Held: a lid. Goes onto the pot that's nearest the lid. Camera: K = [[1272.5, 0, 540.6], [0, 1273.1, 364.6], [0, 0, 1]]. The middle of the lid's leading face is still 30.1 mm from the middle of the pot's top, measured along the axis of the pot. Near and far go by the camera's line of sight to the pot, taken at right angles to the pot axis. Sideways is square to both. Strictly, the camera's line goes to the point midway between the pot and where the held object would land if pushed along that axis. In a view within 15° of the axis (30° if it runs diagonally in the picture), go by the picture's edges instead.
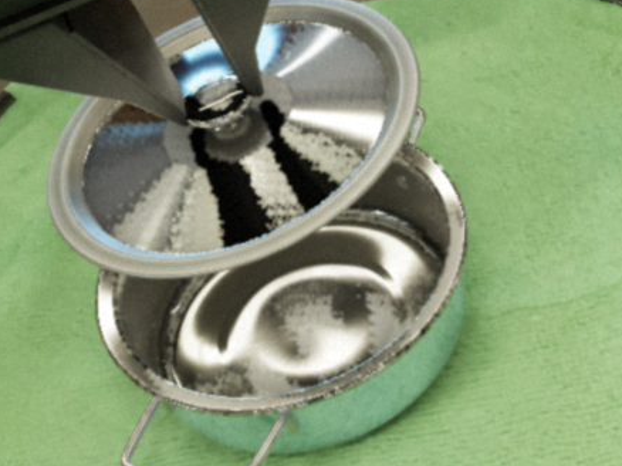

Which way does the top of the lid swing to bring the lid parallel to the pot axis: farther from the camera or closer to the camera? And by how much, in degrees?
Closer, 2 degrees

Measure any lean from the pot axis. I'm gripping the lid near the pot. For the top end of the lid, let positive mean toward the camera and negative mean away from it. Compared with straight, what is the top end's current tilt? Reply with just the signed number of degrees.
-2

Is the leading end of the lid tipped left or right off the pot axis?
Right

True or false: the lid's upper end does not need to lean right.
false

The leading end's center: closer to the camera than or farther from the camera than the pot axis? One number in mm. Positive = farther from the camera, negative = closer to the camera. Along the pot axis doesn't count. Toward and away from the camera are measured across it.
15.9

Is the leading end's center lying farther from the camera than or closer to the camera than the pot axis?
Farther

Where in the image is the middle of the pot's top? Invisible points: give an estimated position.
[279, 254]

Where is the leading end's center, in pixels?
[234, 131]

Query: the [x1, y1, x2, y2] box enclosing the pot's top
[94, 121, 465, 413]

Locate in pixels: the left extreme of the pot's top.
[96, 331]

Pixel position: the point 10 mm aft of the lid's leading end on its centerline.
[217, 101]

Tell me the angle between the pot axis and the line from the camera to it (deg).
45 degrees

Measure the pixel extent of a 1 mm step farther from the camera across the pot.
2.7

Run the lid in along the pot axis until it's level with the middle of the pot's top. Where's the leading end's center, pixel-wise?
[270, 213]
